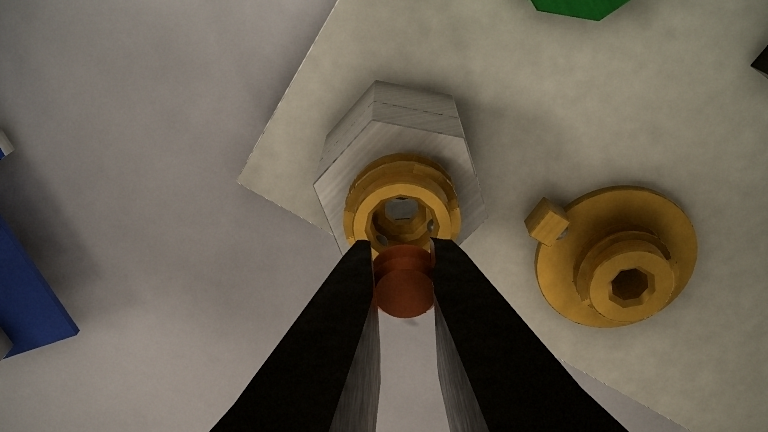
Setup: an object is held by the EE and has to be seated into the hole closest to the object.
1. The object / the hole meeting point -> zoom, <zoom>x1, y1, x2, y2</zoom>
<zoom>320, 120, 510, 310</zoom>
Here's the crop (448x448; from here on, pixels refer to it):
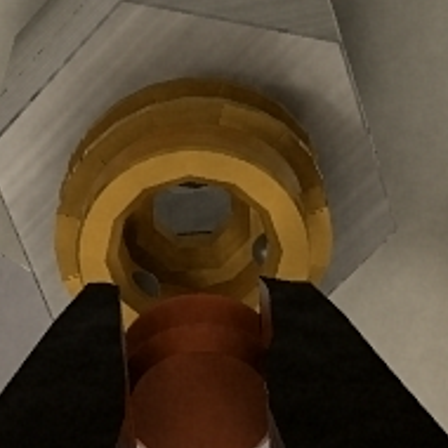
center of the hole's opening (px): (193, 256)
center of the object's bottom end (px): (199, 353)
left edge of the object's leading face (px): (117, 355)
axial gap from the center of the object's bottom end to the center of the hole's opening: 19.5 mm
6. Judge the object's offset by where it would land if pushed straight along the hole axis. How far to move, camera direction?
2.0 mm away from the camera.
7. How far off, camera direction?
2.0 mm too close to the camera.
